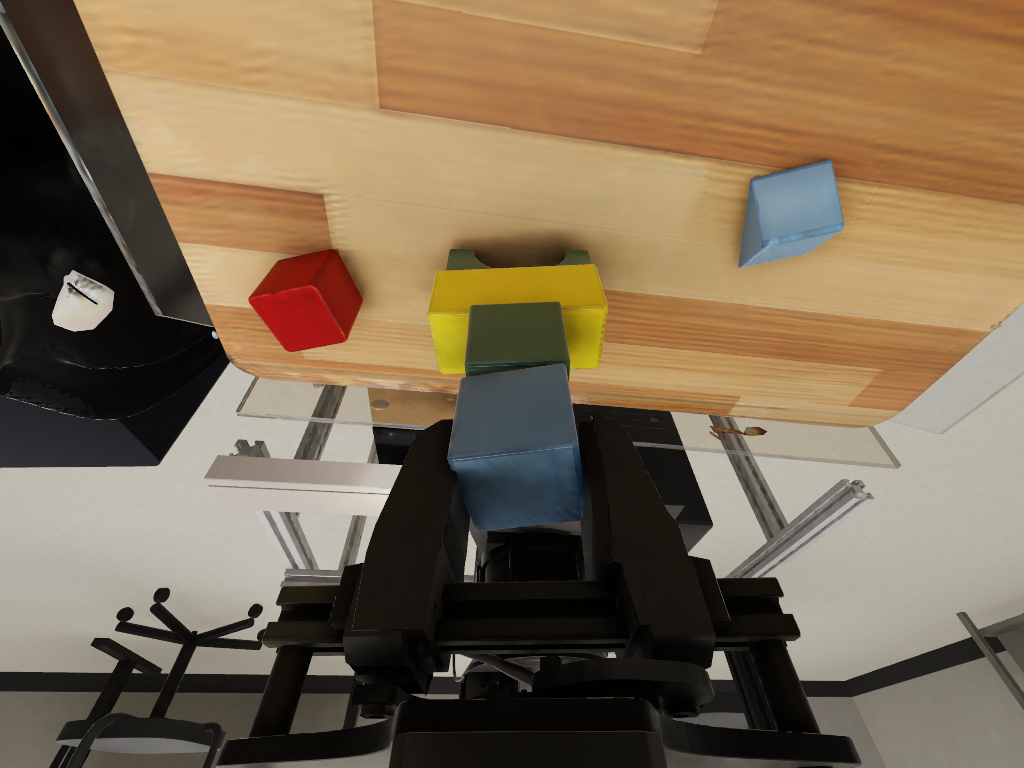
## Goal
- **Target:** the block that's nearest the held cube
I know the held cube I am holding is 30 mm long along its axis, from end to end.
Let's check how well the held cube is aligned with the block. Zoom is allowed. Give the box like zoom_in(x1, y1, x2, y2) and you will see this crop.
zoom_in(420, 320, 640, 540)
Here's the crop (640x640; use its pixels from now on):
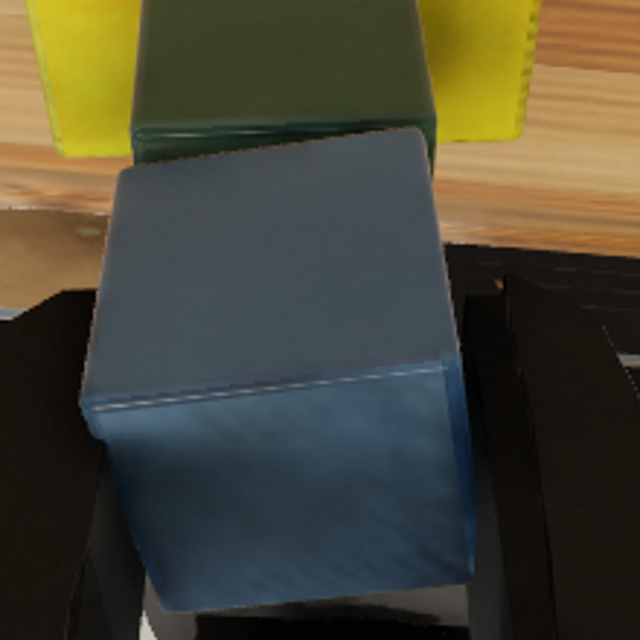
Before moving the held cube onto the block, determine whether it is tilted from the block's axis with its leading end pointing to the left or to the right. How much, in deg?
1° right
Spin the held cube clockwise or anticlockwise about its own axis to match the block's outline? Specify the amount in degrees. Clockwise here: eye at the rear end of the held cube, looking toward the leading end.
8° clockwise
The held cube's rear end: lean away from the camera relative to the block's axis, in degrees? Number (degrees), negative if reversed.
-6
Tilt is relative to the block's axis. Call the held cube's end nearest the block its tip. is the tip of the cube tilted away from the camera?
yes
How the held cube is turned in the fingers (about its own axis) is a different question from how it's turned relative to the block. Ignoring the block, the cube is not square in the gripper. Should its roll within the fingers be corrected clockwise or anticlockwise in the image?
Clockwise
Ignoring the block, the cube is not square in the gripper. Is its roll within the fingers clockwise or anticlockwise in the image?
Anticlockwise
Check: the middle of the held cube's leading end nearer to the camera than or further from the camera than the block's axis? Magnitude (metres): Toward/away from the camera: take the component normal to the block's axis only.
0.000 m
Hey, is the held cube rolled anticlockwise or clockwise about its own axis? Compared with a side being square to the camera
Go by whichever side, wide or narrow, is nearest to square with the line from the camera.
Anticlockwise
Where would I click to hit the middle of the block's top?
(287, 234)
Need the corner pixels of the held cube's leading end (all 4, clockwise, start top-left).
(113, 163), (422, 119), (450, 339), (180, 372)
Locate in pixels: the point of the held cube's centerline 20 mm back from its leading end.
(293, 409)
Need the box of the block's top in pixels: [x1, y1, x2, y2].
[125, 118, 442, 332]
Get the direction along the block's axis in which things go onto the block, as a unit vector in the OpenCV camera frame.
[-0.02, -0.70, 0.72]
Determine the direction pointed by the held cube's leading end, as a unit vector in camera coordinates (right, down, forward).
[0.01, -0.62, 0.78]
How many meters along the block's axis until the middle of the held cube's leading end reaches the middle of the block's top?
0.003 m
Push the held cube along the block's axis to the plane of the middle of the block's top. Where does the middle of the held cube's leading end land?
(290, 237)
